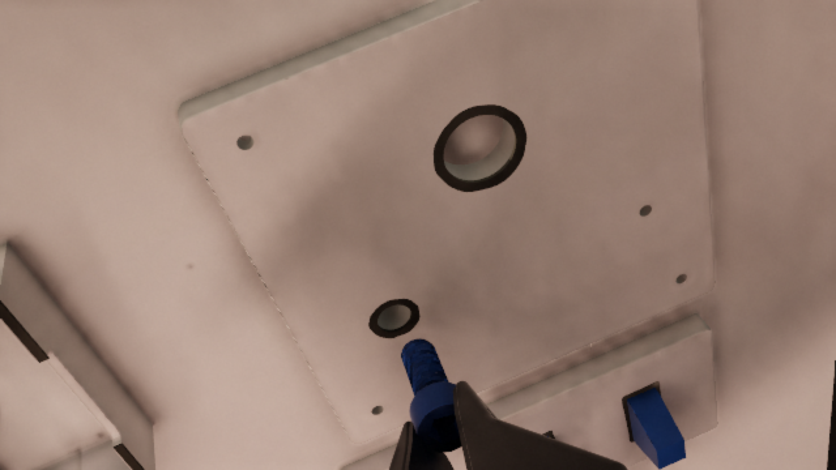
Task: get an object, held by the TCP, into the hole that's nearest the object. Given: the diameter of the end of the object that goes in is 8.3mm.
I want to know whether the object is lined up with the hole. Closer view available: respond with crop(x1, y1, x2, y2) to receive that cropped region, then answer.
crop(310, 180, 550, 420)
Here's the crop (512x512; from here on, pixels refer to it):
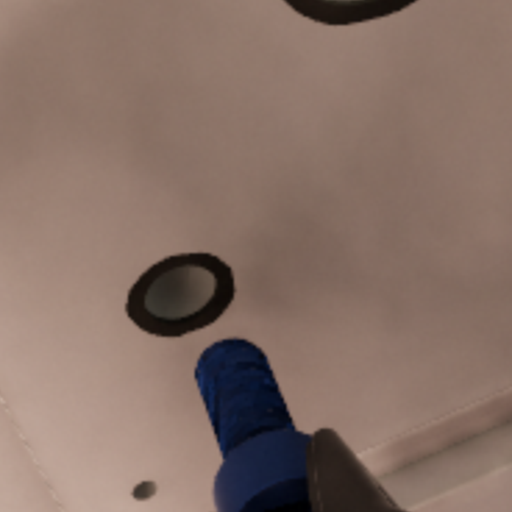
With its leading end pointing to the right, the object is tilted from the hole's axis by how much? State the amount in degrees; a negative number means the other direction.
1.1
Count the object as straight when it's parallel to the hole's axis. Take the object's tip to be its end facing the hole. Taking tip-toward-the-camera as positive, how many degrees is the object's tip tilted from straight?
-10.1 degrees
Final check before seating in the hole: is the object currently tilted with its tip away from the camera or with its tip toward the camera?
It is tilted with its tip 10.1° away from the camera.
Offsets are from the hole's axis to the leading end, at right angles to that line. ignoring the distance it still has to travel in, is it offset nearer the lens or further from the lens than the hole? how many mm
further from the lens, 1.8 mm
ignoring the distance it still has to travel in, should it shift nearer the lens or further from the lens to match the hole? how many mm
nearer the lens, 1.8 mm
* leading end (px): (231, 368)
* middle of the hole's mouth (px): (181, 295)
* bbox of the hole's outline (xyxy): [144, 265, 217, 324]
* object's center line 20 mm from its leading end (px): (274, 478)
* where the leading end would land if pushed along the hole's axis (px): (201, 298)
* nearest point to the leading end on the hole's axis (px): (210, 364)
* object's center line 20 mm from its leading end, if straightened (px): (287, 499)
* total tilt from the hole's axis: 10.1°
